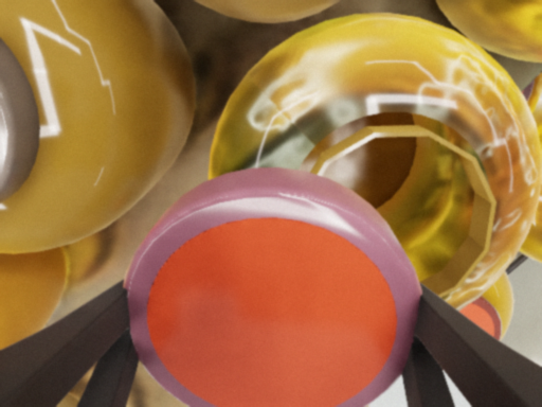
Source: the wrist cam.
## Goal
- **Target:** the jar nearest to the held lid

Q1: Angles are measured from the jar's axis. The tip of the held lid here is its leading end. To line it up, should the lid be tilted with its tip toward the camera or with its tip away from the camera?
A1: Tilt it 4° with its tip away from the camera.

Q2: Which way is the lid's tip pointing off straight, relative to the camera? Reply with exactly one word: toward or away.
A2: toward

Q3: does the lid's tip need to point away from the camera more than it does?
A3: yes

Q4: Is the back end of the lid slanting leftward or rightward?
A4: It slants leftward.

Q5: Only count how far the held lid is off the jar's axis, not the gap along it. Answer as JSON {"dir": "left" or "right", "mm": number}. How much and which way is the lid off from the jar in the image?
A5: {"dir": "left", "mm": 39}

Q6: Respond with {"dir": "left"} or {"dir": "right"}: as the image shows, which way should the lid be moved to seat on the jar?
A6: {"dir": "right"}

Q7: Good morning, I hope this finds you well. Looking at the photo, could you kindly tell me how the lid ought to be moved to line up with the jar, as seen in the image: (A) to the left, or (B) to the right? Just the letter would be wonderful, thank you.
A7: B
